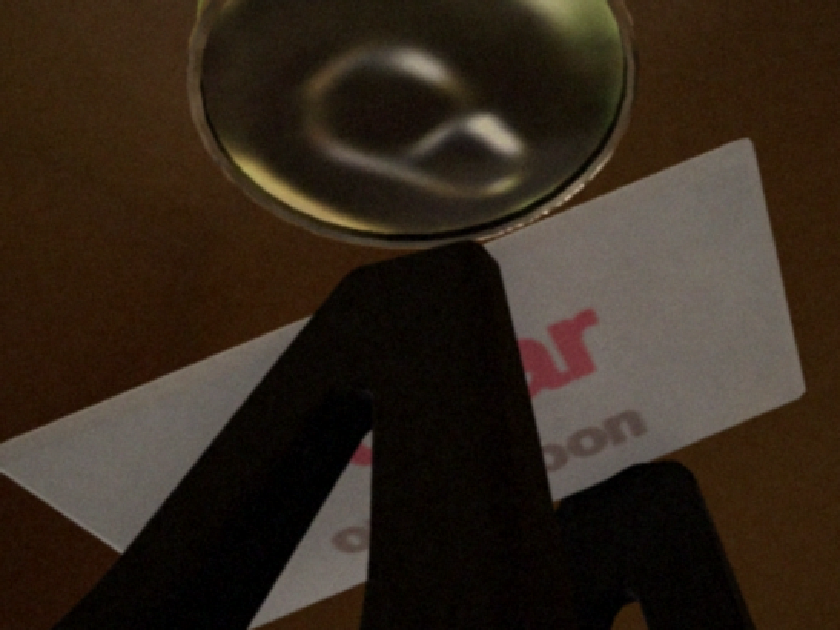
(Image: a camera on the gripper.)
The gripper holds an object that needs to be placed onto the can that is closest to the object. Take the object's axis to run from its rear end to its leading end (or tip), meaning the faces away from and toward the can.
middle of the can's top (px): [418, 109]
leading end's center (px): [440, 407]
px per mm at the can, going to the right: 7.8
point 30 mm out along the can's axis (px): [434, 298]
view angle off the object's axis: 49 degrees
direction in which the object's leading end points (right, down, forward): [-0.25, -0.70, 0.67]
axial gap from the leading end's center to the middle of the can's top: 44 mm
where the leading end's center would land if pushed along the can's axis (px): [416, 111]
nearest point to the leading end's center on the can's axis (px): [443, 405]
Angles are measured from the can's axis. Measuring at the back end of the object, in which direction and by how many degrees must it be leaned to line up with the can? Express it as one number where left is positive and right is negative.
+9°
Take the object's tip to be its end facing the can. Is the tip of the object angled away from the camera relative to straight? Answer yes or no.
yes
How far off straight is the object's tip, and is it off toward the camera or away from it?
12°, away from the camera
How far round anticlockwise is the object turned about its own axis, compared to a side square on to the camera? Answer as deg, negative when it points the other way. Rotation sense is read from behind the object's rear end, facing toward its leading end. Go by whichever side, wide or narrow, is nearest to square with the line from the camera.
11
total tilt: 15 degrees
